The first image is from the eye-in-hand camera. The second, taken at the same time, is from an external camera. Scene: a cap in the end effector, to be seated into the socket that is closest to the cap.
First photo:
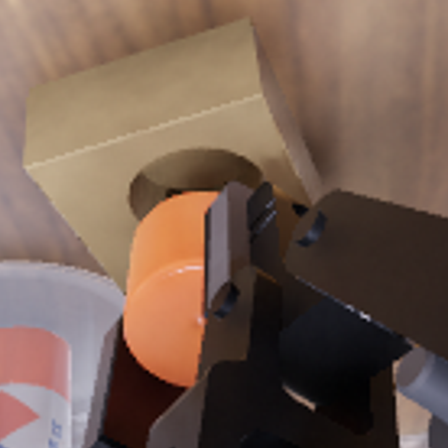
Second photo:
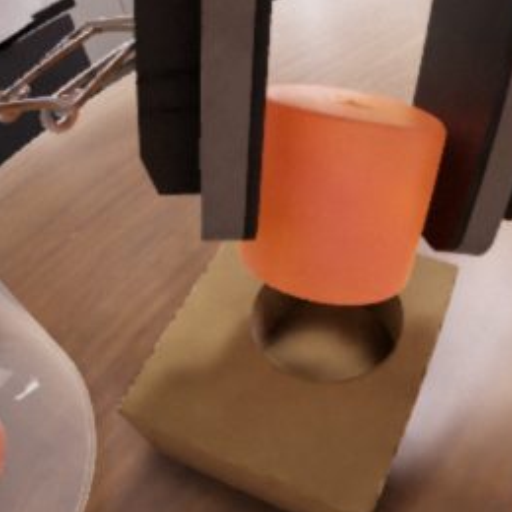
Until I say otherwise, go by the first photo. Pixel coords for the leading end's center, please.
(203, 254)

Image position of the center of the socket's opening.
(199, 196)

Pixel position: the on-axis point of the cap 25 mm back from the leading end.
(202, 329)

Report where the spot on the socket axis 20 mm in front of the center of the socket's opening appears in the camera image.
(205, 276)

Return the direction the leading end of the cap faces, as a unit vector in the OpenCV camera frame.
[-0.06, -0.50, 0.87]

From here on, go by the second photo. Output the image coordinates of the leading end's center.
(324, 255)

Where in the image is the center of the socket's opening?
(327, 312)

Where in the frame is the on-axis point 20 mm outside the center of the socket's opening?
(322, 235)

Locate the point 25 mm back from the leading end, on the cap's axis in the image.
(350, 100)

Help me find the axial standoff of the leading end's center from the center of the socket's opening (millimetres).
15.1 mm

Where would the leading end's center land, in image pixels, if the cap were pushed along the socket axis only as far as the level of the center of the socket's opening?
(327, 311)

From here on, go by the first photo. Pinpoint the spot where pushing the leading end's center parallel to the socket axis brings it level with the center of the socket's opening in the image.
(198, 195)

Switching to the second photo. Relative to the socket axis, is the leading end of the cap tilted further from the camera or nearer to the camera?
Nearer

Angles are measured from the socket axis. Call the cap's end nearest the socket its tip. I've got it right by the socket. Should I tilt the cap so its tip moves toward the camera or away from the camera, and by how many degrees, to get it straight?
Tip away from the camera, 18.4°

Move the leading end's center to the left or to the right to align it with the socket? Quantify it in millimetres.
Left, 0.2 mm

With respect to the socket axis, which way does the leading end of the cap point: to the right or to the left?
Left

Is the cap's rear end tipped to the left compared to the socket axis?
No

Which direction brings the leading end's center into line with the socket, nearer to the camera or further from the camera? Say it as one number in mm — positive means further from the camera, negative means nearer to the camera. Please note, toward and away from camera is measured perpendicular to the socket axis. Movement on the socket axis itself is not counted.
-0.3
